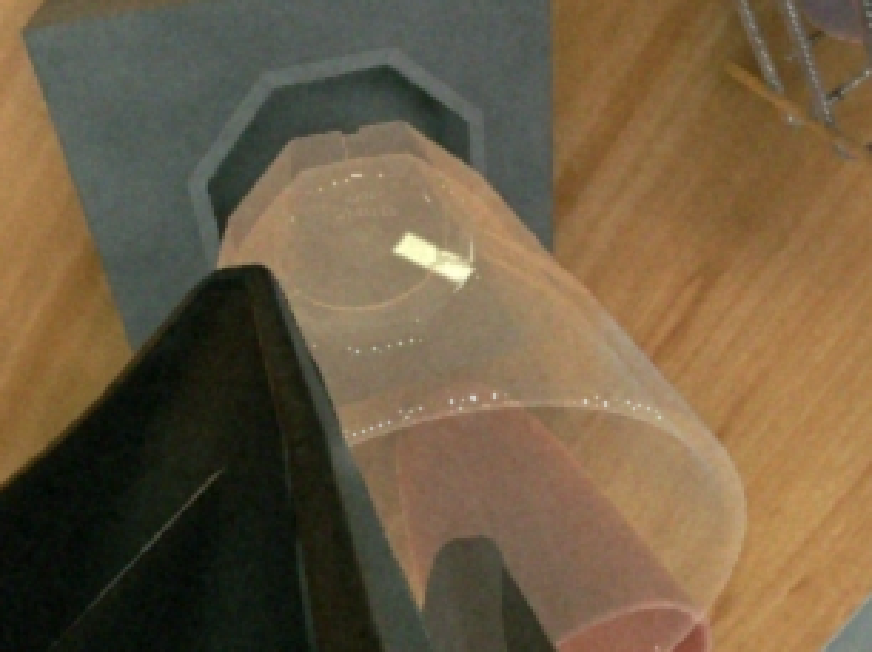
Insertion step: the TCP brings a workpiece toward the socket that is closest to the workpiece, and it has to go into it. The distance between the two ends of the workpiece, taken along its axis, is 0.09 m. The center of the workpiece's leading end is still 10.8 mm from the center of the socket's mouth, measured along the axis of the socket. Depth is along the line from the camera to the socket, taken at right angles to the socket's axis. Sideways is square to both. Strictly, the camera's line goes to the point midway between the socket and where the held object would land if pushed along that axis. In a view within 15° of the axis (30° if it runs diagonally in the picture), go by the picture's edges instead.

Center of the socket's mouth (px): x=350, y=200
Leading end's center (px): x=362, y=237
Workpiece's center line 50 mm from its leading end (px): x=401, y=389
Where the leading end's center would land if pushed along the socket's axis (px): x=351, y=217
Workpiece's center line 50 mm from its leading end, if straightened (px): x=434, y=368
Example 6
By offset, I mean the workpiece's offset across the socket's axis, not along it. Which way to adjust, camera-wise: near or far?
Near.
